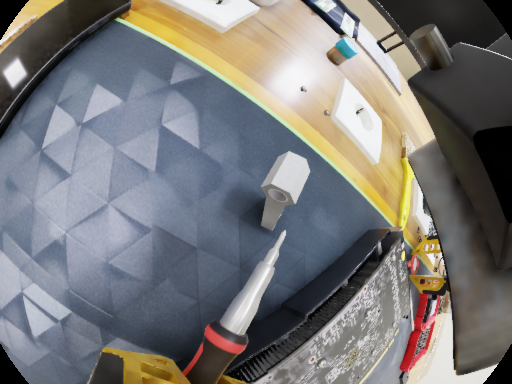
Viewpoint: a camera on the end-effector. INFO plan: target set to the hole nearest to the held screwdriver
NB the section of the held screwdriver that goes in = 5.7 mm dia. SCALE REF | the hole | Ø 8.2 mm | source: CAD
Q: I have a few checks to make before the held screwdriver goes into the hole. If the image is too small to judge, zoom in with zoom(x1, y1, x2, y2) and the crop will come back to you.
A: zoom(220, 140, 380, 300)
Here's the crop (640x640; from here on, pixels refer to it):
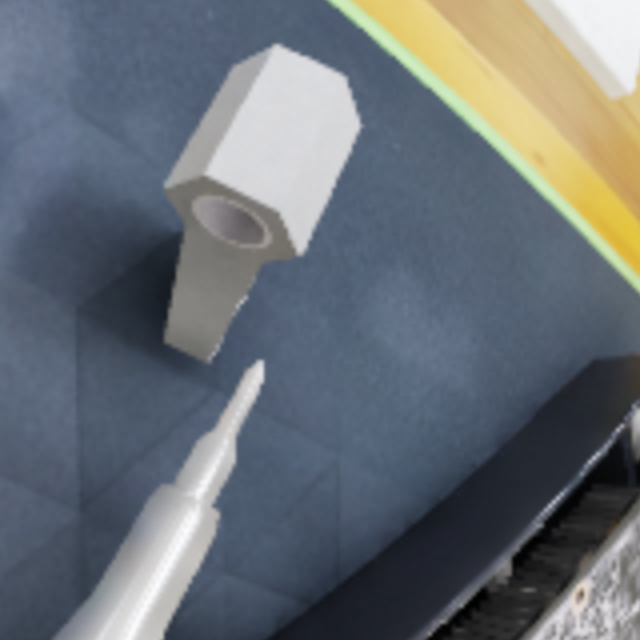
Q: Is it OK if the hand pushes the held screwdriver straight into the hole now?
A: Not yet. Move the held screwdriver 9.1 mm left and 2.9 mm away from the camera. Then slide it straight in.
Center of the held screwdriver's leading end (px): (262, 360)
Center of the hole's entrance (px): (231, 222)
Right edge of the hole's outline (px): (265, 239)
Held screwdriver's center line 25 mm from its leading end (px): (139, 593)
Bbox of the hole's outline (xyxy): [196, 198, 265, 245]
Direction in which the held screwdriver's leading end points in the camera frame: [0.47, -0.78, 0.41]
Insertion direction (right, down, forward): [0.46, -0.78, 0.41]
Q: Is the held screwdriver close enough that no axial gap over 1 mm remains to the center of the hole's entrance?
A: No
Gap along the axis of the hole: 13.1 mm
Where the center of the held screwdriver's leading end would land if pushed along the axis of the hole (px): (314, 250)
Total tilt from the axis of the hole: 1 deg
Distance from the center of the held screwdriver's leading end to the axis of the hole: 9.6 mm
